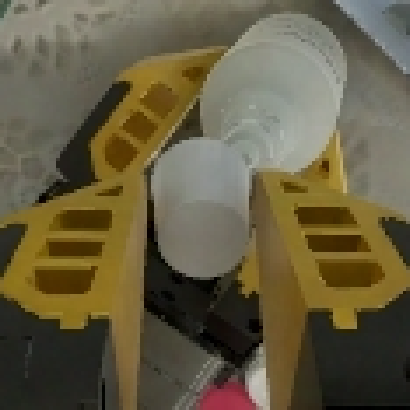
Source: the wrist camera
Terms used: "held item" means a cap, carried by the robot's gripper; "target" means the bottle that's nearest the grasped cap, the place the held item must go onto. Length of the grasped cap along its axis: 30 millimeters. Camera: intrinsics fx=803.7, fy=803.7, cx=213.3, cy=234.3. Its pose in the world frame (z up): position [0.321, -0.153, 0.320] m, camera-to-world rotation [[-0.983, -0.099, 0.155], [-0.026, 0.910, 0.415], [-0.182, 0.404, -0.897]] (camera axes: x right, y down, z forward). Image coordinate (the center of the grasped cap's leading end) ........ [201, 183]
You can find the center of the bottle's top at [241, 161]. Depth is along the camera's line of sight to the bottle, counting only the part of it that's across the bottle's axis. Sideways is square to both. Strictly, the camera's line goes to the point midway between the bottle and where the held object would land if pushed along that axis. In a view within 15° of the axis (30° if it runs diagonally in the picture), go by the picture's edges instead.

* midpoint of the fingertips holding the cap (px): [202, 194]
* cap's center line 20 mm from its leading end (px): [202, 219]
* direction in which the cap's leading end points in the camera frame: [-0.03, -0.48, 0.88]
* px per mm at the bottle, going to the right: 3.8
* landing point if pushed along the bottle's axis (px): [211, 165]
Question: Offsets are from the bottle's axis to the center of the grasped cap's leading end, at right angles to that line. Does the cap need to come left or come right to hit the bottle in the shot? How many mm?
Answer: Right, 6.6 mm
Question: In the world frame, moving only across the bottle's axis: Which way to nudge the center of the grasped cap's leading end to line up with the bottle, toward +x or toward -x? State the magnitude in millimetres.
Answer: 8.1 mm -x
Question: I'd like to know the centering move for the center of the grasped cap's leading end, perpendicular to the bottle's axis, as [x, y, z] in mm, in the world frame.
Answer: [-8.1, -1.9, 0.0]
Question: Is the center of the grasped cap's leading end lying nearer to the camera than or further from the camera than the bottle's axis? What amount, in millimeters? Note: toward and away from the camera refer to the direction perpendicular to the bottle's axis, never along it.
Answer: 5.1 mm further
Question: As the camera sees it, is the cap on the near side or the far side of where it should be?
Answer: the far side
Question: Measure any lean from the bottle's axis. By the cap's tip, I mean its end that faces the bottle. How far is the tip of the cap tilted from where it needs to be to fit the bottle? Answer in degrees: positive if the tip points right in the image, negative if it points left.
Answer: -13°
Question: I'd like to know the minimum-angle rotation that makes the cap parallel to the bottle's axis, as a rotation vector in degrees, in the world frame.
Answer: [4, 12, 0]
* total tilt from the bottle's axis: 13°
